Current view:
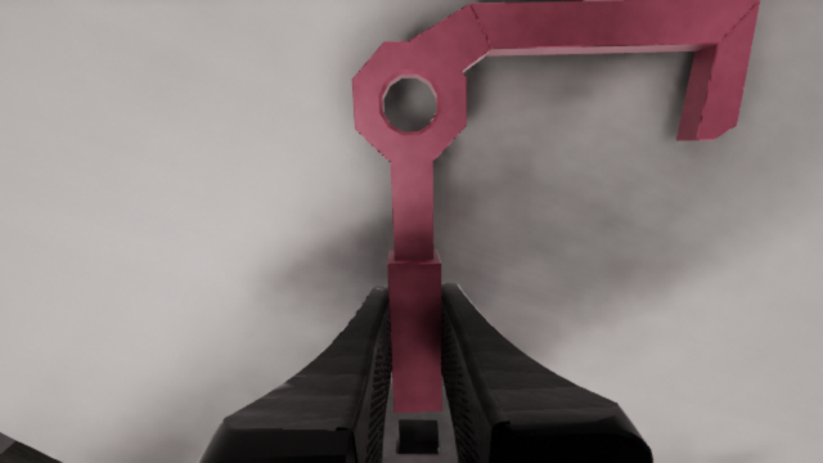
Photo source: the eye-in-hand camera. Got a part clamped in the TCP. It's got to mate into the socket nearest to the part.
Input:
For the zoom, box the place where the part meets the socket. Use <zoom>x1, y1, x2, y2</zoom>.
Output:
<zoom>270, 173, 560, 463</zoom>
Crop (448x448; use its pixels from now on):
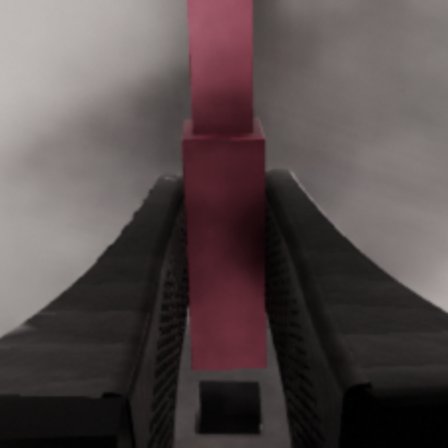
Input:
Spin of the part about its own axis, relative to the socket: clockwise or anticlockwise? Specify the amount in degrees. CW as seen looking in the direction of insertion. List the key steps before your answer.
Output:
Across its leading end, its midline runs from (192, 349) to (263, 346)
Matched to the socket, that would run from (192, 347) to (263, 347)
So it's rolled about 3° anticlockwise
Answer: Anticlockwise, 3°
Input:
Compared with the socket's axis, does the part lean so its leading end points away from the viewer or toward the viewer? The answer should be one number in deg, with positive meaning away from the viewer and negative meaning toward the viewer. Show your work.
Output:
Leading end at (228, 347)
50 mm back along its center line: (222, 137)
If it were straight, that would be at (222, 155)
The difference has a component of 21.7 px away from the viewer
At about 2.53 px/mm, that's 21.7 / 2.53 = 8.6 mm
Its rear end leans asin(8.6 / 50) = 10° that way, so its leading end points toward the viewer
Answer: -10
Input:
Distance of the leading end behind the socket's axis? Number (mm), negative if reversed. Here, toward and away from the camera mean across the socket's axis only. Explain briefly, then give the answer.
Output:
Leading end at (228, 347), socket at (228, 406)
Gap along the axis ≈ 29.7 mm
Pushed straight in, it lands at (230, 434)
Its miss has a component of 28.4 px toward the viewer
Scale that way ≈ 3.77 px/mm
Offset = 28.4 / 3.77 = 7.5 mm
Answer: -7.5
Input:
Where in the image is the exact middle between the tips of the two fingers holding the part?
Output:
(224, 205)
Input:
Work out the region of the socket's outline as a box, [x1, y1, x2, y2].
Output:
[194, 380, 261, 434]
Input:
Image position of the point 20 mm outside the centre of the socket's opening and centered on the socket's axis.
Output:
(227, 350)
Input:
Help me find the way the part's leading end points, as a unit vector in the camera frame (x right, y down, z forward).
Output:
[0.03, 0.97, 0.24]
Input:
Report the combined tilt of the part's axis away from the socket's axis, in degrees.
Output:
10°
